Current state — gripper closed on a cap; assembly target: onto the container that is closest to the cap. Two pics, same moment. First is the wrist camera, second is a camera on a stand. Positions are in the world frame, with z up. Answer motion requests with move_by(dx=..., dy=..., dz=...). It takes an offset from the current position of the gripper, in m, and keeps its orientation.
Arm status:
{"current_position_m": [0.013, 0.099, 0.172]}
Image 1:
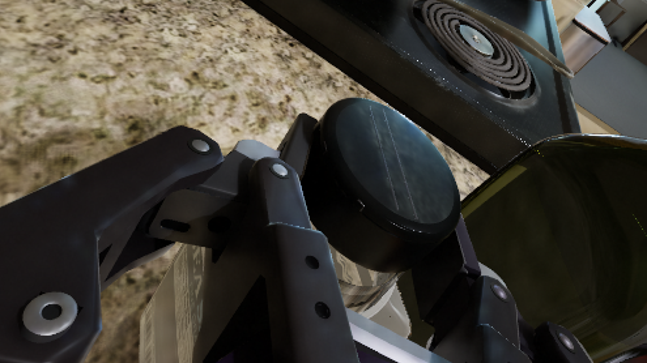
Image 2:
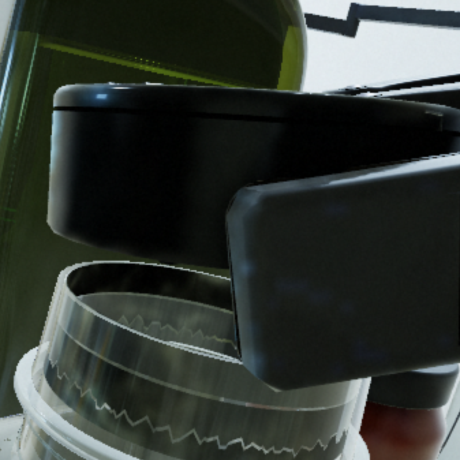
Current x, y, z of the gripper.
[0.013, 0.099, 0.172]

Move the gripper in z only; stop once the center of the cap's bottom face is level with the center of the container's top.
move_by(dx=0.000, dy=0.000, dz=-0.012)
